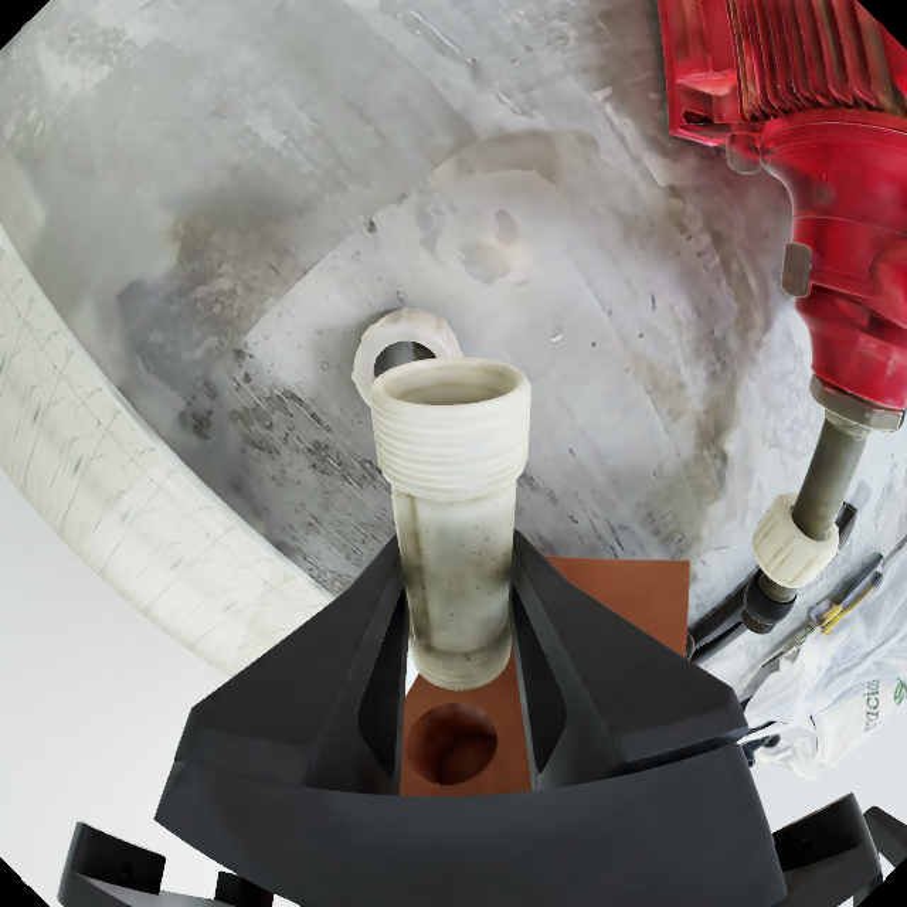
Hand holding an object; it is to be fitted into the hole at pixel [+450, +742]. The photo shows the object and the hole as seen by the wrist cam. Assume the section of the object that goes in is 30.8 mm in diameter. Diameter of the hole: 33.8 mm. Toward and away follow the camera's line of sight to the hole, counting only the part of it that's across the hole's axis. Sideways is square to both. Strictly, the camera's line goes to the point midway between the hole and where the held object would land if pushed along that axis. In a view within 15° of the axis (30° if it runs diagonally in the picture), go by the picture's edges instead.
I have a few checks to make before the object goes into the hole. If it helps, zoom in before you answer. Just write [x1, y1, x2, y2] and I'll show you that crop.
[80, 347, 640, 907]
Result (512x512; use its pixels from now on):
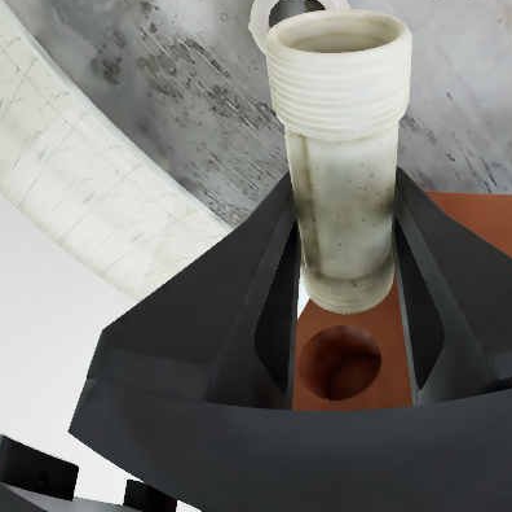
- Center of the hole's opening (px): x=338, y=361
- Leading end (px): x=347, y=277
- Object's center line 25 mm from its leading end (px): x=346, y=231
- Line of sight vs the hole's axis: 28°
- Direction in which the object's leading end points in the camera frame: [0.03, 0.87, 0.49]
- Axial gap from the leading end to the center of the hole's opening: 33.4 mm
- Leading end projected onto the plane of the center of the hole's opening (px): x=371, y=319
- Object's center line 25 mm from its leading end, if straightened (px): x=323, y=233
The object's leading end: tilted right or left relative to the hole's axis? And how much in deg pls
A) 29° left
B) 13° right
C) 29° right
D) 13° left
D
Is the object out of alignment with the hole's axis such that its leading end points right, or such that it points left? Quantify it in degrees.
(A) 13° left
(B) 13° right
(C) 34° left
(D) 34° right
A
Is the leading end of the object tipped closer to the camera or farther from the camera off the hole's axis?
Farther
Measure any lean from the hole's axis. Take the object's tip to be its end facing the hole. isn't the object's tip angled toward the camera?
no
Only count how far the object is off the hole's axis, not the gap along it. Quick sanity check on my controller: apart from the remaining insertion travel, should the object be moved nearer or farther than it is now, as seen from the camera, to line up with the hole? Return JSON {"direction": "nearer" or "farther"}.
{"direction": "nearer"}
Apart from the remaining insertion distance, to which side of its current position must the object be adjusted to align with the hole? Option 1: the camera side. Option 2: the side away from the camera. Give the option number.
1
